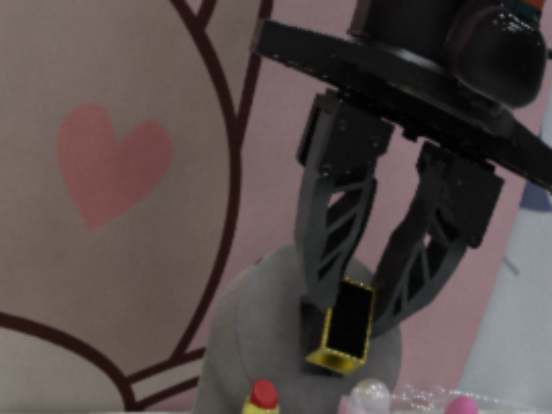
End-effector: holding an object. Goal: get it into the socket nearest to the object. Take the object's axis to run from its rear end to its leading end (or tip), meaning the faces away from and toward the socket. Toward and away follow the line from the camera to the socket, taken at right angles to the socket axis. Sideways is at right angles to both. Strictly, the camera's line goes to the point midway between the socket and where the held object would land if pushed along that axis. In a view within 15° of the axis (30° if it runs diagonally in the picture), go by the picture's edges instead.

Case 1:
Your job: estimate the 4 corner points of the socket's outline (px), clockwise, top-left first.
(300, 294), (343, 301), (343, 378), (299, 372)

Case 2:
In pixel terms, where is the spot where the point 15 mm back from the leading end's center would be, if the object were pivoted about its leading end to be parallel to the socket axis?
(346, 324)

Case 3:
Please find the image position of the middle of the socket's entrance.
(322, 336)

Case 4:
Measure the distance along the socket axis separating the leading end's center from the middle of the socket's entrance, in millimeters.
12.1

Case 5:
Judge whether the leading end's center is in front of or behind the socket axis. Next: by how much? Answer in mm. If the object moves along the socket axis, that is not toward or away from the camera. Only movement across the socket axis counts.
0.6 mm in front

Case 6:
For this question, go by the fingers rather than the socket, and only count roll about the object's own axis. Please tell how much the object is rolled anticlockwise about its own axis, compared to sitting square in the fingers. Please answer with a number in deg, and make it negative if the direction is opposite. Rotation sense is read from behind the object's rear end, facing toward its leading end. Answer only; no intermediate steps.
2

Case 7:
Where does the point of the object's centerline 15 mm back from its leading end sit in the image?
(344, 321)

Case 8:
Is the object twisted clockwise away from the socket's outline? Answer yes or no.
Yes

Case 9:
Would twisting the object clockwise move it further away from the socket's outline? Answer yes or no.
Yes

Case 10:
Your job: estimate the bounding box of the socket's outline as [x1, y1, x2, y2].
[299, 294, 343, 378]

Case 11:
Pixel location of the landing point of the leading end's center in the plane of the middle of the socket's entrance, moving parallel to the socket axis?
(320, 336)

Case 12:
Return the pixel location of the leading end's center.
(332, 331)

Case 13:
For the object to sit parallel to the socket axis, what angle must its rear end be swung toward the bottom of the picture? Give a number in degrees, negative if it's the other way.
6

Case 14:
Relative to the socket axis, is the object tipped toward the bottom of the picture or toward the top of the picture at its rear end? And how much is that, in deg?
6° up
